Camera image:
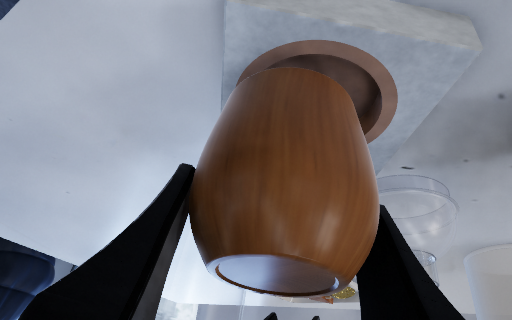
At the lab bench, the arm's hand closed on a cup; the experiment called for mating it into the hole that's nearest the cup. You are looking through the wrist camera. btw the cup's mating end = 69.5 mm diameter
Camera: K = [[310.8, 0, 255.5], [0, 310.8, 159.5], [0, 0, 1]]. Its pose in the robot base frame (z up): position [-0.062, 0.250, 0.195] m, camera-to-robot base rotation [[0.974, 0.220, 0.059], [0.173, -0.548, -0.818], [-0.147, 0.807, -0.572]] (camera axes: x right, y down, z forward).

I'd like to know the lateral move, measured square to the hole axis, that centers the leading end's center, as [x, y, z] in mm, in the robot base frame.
[12.9, -4.6, 0.0]

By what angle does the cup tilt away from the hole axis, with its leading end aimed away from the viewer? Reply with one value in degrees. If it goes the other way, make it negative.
+1

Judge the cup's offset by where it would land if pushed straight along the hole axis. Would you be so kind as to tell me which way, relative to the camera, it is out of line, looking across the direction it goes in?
Toward the camera

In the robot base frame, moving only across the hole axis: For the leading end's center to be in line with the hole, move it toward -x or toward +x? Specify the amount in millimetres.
+x, 12.9 mm

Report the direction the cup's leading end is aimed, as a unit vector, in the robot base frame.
[-0.02, -0.02, -1.00]

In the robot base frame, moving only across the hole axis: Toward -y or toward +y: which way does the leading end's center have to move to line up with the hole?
-y
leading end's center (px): (288, 119)
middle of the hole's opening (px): (311, 110)
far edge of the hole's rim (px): (306, 150)
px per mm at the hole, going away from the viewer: 1.3
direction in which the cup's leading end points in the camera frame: [0.12, -0.80, 0.59]
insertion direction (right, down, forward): [0.15, -0.81, 0.57]
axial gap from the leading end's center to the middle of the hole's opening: 14.5 mm
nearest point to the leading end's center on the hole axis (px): (310, 130)
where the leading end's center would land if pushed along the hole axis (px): (291, 99)
